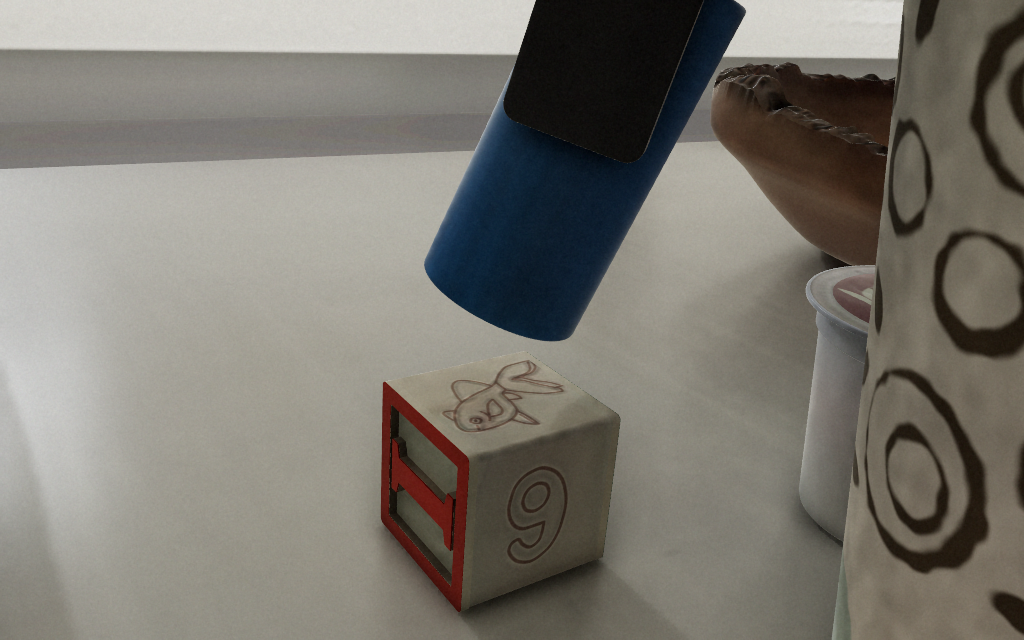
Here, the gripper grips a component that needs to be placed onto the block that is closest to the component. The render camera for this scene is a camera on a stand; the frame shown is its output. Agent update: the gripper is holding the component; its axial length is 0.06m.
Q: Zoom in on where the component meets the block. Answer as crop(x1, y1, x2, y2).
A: crop(330, 110, 760, 540)
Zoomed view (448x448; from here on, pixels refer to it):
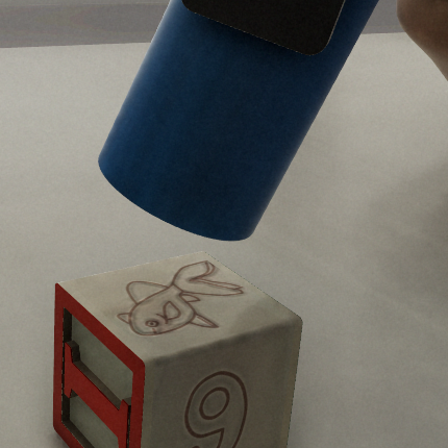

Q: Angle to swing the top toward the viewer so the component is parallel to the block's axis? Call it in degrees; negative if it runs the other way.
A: +0.6

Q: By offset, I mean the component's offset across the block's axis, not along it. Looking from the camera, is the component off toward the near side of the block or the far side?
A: Far side

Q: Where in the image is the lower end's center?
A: x=175, y=194

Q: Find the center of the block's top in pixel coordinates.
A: x=176, y=298

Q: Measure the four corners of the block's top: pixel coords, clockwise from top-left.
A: x=53, y=280, x=201, y=249, x=305, y=318, x=145, y=362

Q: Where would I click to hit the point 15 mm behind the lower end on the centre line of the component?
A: x=215, y=117

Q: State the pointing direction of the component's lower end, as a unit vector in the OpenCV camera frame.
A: [-0.43, 0.84, 0.34]

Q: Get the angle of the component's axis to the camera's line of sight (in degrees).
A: 71.2

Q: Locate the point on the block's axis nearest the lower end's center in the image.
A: x=182, y=217

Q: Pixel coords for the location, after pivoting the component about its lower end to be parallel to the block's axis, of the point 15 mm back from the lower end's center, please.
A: x=181, y=109

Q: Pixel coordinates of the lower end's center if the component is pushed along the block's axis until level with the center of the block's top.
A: x=170, y=272
